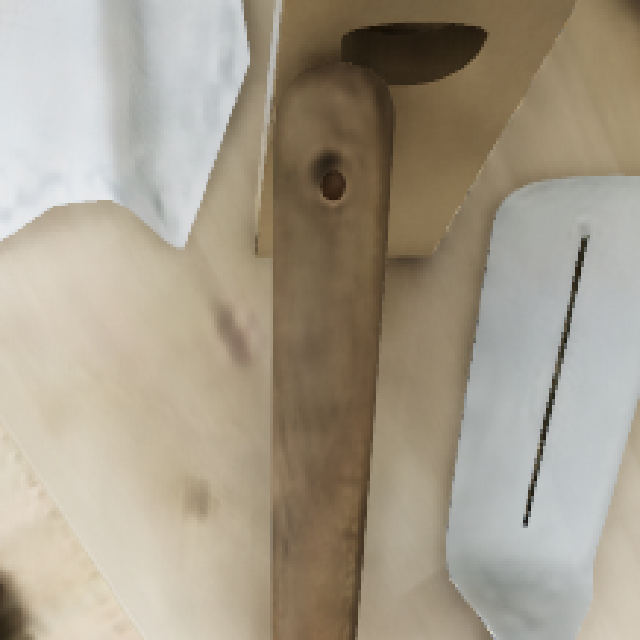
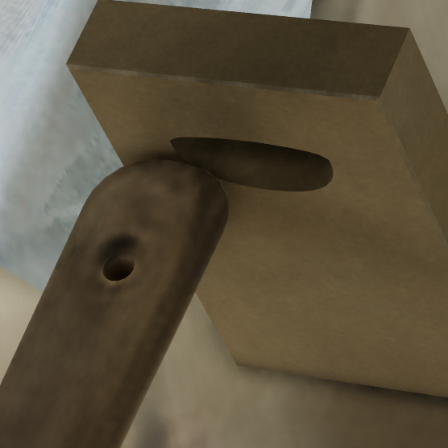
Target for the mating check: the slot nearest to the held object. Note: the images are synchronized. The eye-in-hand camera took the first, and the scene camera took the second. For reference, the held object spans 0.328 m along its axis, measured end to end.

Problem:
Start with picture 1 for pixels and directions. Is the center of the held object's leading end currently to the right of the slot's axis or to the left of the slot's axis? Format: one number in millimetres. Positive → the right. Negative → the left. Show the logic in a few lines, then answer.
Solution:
Leading end at (333, 82), slot at (408, 56)
Gap along the axis ≈ 2.2 mm
Pushed straight in, it lands at (334, 71)
Its miss has a component of 75.6 px to the left
Scale that way ≈ 4.64 px/mm
Offset = 75.6 / 4.64 = 16.3 mm
Final answer: -16.3

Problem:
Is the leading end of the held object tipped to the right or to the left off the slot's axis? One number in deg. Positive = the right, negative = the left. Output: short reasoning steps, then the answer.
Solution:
Leading end at (333, 82)
50 mm back along its center line: (324, 322)
If it were straight, that would be at (322, 323)
The difference has a component of 1.5 px to the right
At about 4.11 px/mm, that's 1.5 / 4.11 = 0.4 mm
Its rear end leans asin(0.4 / 50) = 0° that way
Final answer: 0

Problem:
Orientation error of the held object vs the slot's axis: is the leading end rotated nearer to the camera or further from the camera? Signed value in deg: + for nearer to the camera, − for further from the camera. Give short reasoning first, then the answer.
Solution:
Leading end at (333, 82)
50 mm back along its center line: (324, 322)
If it were straight, that would be at (322, 323)
The difference has a component of 1.1 px nearer to the camera
At about 2.09 px/mm, that's 1.1 / 2.09 = 0.5 mm
Its rear end leans asin(0.5 / 50) = 1° that way, so its leading end points further from the camera
Final answer: -1
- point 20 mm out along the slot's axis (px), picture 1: (401, 160)
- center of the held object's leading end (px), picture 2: (179, 176)
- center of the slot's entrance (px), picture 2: (256, 165)
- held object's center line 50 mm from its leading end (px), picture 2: (72, 404)
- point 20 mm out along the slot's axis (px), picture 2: (215, 255)
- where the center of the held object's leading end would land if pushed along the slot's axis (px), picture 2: (183, 167)
